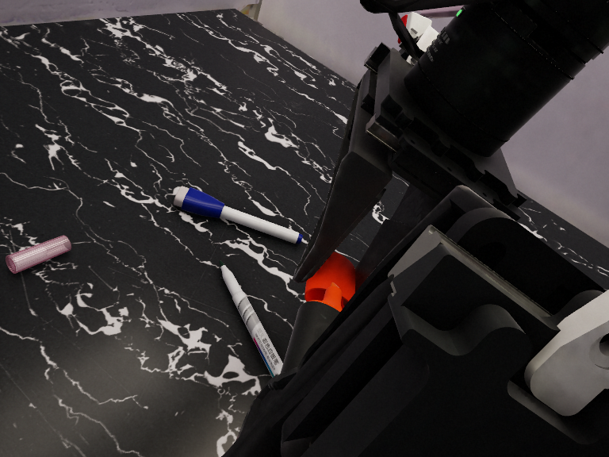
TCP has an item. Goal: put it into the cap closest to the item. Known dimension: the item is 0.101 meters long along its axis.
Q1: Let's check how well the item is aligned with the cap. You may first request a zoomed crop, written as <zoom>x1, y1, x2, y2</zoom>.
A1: <zoom>230, 200, 380, 350</zoom>
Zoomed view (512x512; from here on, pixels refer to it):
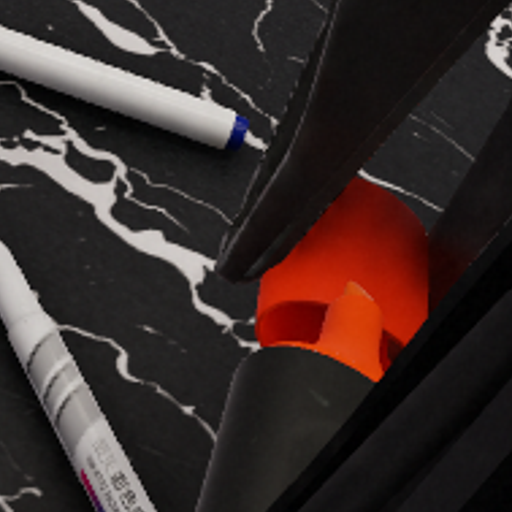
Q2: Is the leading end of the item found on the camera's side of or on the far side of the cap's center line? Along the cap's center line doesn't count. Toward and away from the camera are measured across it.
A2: Camera's side
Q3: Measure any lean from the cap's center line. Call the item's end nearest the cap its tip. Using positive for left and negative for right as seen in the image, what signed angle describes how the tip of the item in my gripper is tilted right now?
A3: -3°
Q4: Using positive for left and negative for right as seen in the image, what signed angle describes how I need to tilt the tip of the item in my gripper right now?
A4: 3°
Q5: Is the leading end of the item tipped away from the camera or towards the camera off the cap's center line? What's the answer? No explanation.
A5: Away
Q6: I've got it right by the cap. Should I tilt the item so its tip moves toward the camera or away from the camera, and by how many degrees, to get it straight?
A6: Tip toward the camera, 5°
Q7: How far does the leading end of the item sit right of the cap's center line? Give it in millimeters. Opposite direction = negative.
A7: 2
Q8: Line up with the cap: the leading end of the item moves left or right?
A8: Left
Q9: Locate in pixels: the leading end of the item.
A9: (360, 288)
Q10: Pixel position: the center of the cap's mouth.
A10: (339, 354)
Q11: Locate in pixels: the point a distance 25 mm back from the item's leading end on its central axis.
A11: (335, 406)
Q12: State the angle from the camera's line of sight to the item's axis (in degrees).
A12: 37 deg
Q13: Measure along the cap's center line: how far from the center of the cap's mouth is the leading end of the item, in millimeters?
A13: 3 mm
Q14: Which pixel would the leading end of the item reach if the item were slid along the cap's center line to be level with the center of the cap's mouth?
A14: (362, 275)
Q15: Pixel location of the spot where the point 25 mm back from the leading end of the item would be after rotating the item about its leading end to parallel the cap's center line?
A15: (344, 419)
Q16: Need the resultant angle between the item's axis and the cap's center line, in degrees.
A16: 6 deg
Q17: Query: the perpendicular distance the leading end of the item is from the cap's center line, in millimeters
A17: 16 mm
